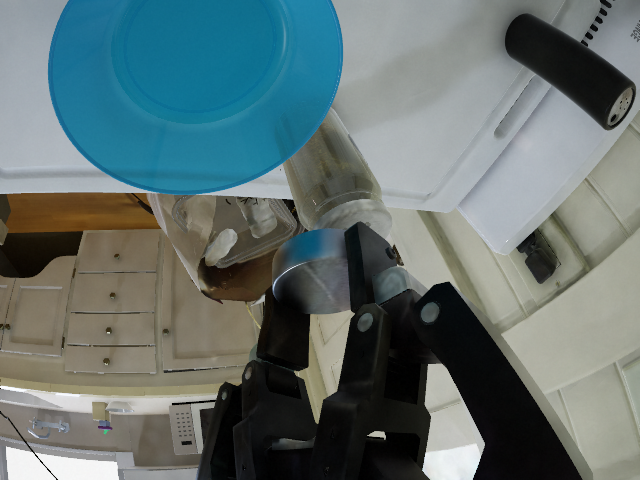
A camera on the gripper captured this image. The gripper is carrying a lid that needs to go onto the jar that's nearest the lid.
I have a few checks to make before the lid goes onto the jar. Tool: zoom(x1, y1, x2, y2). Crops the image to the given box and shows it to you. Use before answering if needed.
zoom(210, 120, 460, 370)
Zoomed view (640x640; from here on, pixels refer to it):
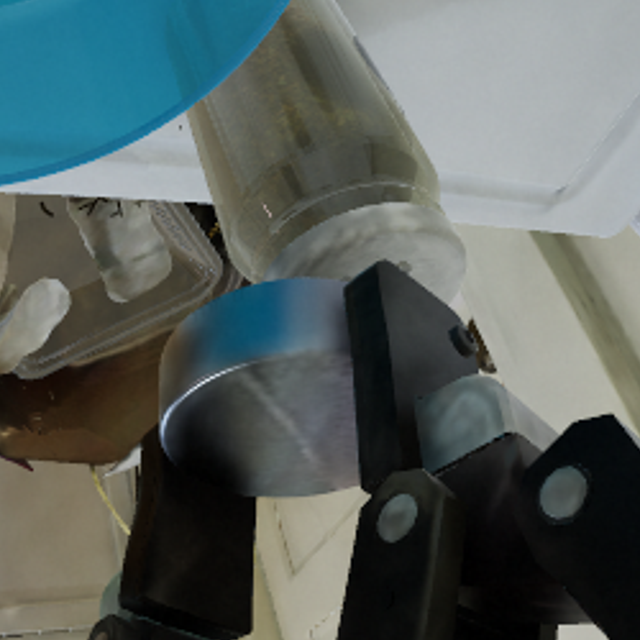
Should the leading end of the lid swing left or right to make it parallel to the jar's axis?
left
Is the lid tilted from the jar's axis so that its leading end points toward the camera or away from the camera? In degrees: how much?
away, 8°
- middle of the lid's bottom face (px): x=293, y=365
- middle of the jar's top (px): x=369, y=301
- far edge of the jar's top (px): x=383, y=351
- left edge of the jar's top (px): x=266, y=340
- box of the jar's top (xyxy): [264, 226, 470, 362]
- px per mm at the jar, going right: 5.7
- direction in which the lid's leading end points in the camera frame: [-0.08, -0.76, 0.65]
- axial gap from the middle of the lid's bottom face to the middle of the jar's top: 7.9 mm
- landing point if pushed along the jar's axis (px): x=280, y=327
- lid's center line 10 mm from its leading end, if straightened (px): x=310, y=416
